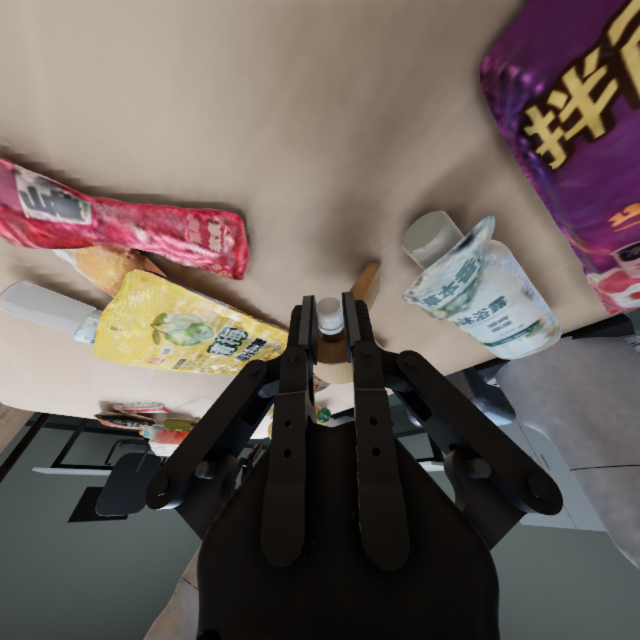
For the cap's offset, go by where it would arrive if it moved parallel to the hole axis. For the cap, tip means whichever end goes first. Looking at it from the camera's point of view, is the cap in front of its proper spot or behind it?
front

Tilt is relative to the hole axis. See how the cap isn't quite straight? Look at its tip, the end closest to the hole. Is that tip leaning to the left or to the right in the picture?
Left

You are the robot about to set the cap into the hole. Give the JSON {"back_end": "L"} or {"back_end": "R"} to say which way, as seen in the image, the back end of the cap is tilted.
{"back_end": "R"}

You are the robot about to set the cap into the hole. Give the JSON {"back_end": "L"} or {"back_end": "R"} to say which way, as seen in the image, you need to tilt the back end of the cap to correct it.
{"back_end": "L"}
